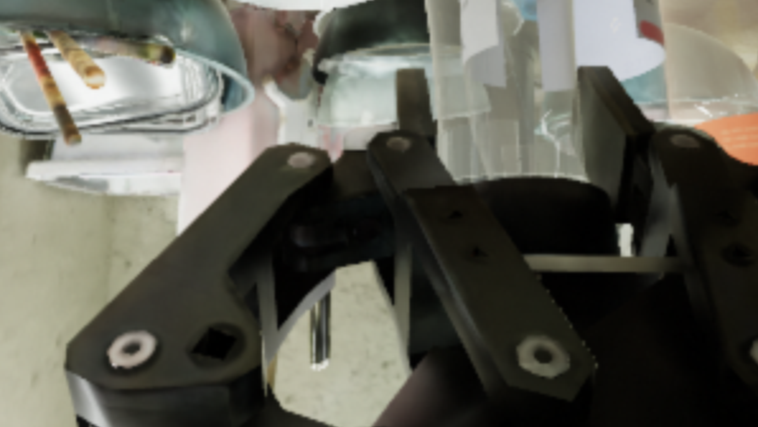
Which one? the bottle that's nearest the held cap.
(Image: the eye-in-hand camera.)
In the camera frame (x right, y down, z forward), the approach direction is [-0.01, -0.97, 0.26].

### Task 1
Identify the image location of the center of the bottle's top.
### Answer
[511, 182]
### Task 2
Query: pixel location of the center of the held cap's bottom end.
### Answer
[515, 208]
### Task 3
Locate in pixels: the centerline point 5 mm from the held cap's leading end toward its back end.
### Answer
[517, 230]
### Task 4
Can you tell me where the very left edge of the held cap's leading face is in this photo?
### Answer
[423, 214]
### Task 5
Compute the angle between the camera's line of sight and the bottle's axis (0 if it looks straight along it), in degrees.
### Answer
83
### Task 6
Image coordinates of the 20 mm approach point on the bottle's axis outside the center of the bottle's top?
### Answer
[516, 267]
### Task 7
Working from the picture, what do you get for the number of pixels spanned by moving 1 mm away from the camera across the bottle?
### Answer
0.5
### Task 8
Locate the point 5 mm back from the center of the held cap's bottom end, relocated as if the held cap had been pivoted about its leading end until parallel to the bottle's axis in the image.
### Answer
[516, 231]
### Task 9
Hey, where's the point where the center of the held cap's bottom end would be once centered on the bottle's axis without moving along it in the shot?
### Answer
[513, 213]
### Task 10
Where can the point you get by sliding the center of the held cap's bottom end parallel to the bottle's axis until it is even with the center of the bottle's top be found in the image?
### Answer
[513, 175]
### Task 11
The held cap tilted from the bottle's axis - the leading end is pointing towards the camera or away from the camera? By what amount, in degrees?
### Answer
13 degrees away
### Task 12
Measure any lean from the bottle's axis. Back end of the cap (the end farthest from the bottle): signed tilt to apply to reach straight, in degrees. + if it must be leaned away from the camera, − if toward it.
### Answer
13°
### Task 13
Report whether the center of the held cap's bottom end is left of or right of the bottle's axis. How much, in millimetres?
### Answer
0.5 mm right
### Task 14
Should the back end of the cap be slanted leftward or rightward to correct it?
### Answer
It should be slanted leftward.
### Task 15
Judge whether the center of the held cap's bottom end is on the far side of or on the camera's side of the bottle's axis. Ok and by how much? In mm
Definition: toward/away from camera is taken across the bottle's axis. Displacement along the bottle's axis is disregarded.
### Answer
Hard to tell from this view: somewhere between 20.0 mm to the camera's side and 2.0 mm to the far side. A closer look or another angle would help.
